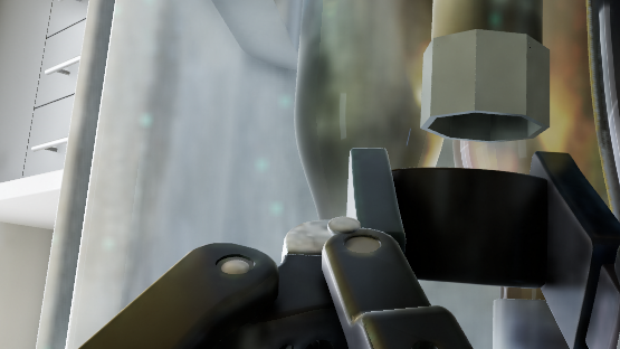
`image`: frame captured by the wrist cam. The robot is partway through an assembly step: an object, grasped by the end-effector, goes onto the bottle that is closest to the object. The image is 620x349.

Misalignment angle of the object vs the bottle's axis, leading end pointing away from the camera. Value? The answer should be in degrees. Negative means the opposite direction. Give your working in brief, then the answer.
If it were straight, the object would be seen about 79° from end-on
It's seen about 85° from end-on
Its back end leans 85 - 79 = 6° away from the camera, so its leading end points toward the camera
Answer: -6
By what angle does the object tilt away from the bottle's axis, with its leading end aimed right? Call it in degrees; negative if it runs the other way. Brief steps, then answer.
Leading end at [466, 176]
20 mm back along its center line: [462, 282]
If it were straight, that would be at [464, 282]
The difference has a component of 2.3 px left
At about 5.47 px/mm, that's 2.3 / 5.47 = 0.4 mm
Its back end leans asin(0.4 / 20) = 1° that way, so its leading end points right
Answer: 1
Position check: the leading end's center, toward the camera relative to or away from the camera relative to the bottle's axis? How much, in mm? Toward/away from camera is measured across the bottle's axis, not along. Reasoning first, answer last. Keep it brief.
Leading end at [466, 176], bottle at [482, 128]
Gap along the axis ≈ 11.3 mm
Pushed straight on, it lands at [467, 118]
Its miss has a component of 9.6 px toward the camera
Scale that way ≈ 1.26 px/mm
Offset = 9.6 / 1.26 = 7.6 mm
Answer: 7.6 mm toward
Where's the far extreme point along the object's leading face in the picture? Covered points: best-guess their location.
[466, 183]
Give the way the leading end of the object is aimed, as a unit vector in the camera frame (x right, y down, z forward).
[0.07, -0.98, 0.16]
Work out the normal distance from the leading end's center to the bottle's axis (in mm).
8.2
